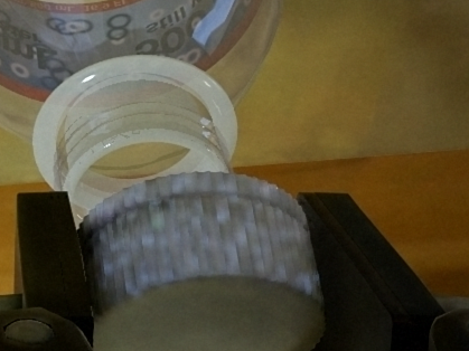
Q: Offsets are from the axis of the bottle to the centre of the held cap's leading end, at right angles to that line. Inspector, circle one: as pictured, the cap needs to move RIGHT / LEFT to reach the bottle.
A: Left

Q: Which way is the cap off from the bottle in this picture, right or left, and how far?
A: Right, 5 mm

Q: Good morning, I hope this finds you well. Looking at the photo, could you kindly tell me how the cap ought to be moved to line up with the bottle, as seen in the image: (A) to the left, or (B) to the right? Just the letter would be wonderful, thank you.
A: A

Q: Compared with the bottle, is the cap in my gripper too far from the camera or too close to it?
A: It's too close to the camera.

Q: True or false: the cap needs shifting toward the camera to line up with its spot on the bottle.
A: False

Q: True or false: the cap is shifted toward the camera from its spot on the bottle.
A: True

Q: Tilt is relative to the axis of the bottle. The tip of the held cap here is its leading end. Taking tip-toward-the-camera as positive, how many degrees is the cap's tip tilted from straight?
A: 13 degrees

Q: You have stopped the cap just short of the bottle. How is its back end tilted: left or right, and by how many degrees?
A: Left, 3°

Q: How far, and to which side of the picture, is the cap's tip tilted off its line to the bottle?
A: 3° to the right

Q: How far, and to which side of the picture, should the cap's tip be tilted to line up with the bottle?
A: 3° to the left
